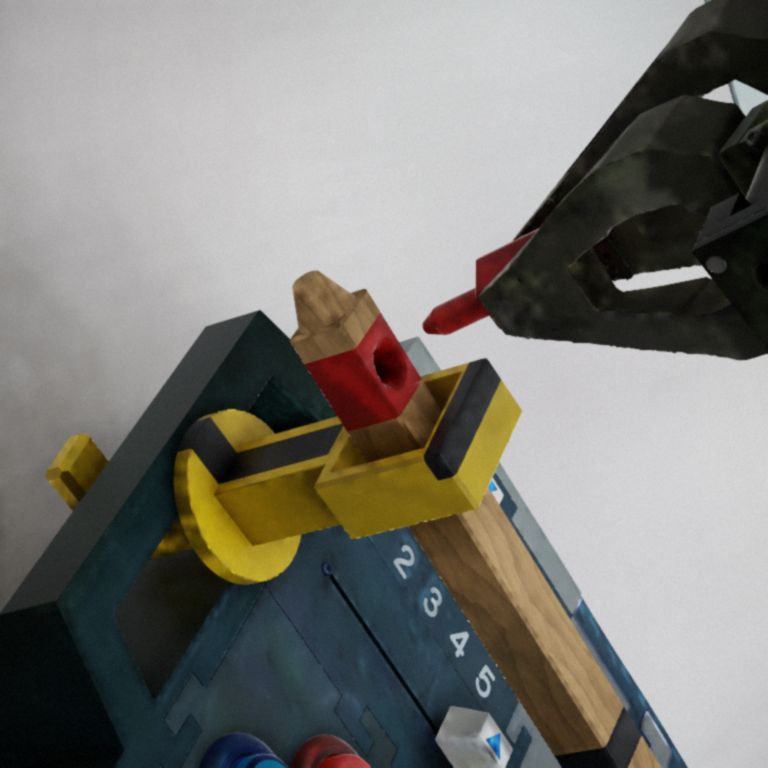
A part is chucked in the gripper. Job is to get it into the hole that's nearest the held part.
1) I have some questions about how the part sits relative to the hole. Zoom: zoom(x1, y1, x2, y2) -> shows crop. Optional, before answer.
zoom(310, 230, 540, 460)
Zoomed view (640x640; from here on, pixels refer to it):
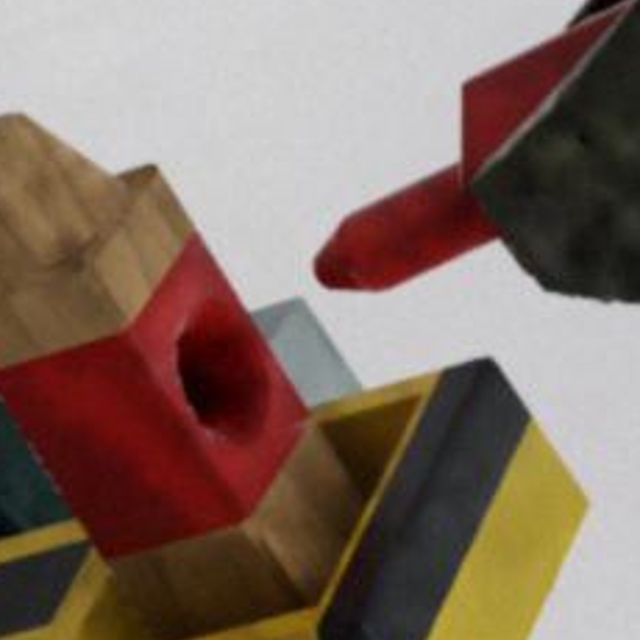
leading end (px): (323,272)
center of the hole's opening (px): (223,372)
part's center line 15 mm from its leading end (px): (459,208)
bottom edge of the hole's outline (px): (243,438)
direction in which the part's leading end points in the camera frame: [-0.71, 0.33, 0.62]
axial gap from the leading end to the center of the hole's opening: 14 mm
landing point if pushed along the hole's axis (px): (185,315)
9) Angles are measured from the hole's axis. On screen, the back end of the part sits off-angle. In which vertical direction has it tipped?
Up
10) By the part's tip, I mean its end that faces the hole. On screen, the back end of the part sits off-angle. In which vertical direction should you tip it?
Down
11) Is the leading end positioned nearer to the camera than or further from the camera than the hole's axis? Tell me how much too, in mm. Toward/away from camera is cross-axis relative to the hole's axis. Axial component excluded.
nearer, 3 mm
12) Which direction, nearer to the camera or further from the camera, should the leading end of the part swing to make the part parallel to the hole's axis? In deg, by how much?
nearer, 3 degrees
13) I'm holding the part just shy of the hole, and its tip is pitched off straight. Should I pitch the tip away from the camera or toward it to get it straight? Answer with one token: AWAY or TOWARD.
TOWARD
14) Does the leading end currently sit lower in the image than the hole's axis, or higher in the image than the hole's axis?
higher
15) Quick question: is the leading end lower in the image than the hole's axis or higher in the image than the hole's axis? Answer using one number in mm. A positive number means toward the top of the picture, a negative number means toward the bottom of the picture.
5
